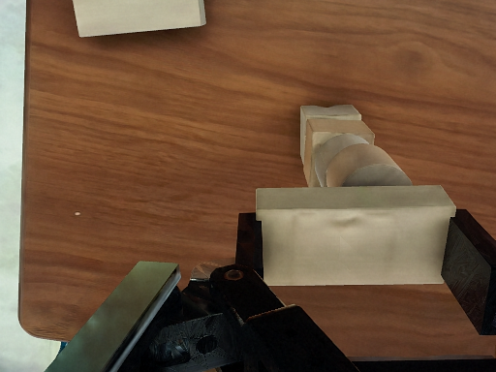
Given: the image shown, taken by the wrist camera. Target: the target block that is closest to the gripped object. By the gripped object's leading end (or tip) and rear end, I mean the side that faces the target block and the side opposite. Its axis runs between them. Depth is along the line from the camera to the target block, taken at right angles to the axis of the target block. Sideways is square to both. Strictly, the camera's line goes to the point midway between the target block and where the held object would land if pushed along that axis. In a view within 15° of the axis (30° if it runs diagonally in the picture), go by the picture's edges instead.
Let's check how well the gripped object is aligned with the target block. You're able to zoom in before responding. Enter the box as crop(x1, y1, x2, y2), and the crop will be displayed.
crop(190, 80, 480, 370)
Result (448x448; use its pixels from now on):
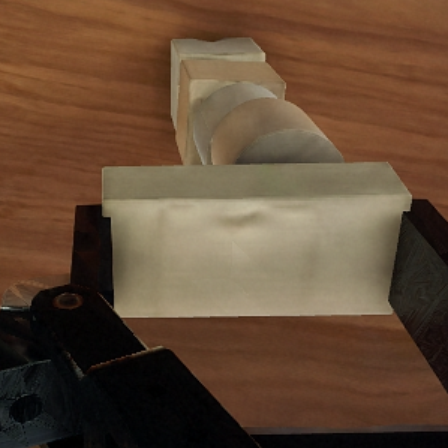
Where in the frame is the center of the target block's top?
[287, 188]
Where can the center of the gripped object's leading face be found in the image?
[240, 221]
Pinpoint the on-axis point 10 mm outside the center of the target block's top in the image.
[297, 204]
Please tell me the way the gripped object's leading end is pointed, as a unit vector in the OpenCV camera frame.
[0.02, -0.44, 0.90]
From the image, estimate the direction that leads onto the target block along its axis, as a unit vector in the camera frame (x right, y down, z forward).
[0.01, -0.33, 0.95]
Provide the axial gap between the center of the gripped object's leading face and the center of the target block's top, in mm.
14.1
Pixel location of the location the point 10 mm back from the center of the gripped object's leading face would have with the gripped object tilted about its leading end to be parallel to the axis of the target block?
[249, 240]
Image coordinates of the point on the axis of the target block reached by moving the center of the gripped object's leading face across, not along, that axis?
[302, 211]
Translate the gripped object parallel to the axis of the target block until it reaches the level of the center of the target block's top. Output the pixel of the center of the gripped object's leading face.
[230, 198]
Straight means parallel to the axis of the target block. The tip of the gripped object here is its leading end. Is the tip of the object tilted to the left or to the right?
The tip is tilted to the right.
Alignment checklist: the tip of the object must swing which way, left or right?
left
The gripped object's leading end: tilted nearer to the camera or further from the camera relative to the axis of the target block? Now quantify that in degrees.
6 degrees nearer
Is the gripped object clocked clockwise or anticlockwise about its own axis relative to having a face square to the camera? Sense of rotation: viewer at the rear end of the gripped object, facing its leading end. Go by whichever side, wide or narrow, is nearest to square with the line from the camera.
Clockwise
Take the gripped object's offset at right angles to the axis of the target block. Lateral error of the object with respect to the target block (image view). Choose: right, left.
Left
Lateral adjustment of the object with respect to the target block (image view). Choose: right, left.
Right
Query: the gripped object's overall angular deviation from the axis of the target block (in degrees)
7
